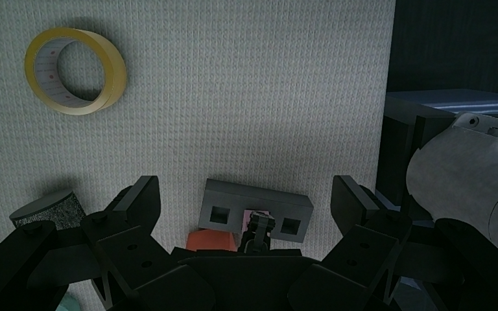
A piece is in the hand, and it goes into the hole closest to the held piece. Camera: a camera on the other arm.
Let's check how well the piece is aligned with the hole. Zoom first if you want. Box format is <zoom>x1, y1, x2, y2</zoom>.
<zoom>200, 160, 300, 260</zoom>
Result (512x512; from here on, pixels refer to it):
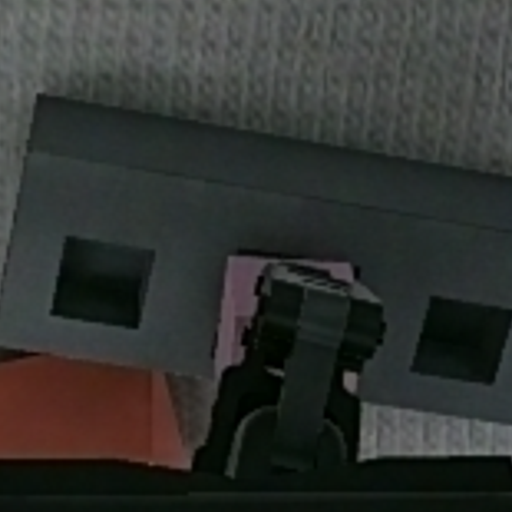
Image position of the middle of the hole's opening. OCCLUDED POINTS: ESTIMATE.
(285, 312)
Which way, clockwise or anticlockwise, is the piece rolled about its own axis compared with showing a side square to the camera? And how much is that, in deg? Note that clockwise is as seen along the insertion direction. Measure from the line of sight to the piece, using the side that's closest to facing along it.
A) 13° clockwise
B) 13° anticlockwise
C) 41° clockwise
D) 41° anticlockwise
A
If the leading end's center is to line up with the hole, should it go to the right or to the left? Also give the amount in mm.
1.1 mm right
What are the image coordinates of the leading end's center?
(281, 312)
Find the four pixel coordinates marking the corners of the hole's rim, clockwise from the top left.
(236, 246), (361, 267), (332, 376), (210, 357)
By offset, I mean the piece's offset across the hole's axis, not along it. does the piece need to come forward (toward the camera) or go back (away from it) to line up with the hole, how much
back, 5.0 mm
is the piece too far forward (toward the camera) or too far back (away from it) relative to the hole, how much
too far forward, 5.0 mm
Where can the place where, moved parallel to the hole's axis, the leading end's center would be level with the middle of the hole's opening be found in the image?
(279, 298)
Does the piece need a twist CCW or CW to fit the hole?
It needs a 6° twist CW.
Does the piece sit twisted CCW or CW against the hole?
It sits twisted 6° CCW.
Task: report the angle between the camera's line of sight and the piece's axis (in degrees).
31
